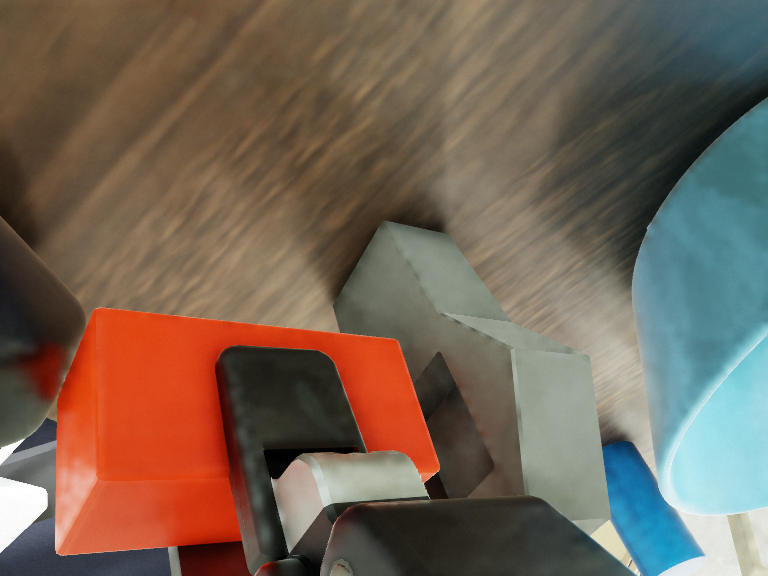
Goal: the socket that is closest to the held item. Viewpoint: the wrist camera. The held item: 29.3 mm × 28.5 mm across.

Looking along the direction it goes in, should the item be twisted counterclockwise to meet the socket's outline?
Yes.
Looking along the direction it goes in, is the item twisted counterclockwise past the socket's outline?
No.
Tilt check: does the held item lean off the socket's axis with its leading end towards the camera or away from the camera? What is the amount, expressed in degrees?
away, 1.4°
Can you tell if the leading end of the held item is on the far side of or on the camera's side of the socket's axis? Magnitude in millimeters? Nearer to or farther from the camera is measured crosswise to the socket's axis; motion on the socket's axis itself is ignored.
camera's side, 2.9 mm
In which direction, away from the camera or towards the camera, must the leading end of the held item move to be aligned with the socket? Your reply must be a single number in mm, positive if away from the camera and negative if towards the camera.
2.9
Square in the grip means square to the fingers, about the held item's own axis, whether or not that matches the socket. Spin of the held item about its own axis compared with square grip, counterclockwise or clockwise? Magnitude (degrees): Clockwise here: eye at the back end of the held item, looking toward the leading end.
clockwise, 7.5°
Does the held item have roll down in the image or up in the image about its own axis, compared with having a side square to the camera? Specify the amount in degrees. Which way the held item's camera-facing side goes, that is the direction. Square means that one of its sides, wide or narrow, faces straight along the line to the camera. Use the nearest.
up, 28.8°
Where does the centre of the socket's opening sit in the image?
[431, 445]
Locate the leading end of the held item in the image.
[383, 435]
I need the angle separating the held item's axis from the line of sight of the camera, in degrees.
55.7°
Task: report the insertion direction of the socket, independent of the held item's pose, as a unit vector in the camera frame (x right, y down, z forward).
[0.84, 0.13, 0.53]
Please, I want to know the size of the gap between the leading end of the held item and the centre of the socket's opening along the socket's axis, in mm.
14.4 mm
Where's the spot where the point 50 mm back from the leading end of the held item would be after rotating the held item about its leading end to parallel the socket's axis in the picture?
[132, 431]
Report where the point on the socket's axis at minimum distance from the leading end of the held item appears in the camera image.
[375, 445]
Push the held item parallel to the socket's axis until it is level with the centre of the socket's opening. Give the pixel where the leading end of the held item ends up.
[439, 436]
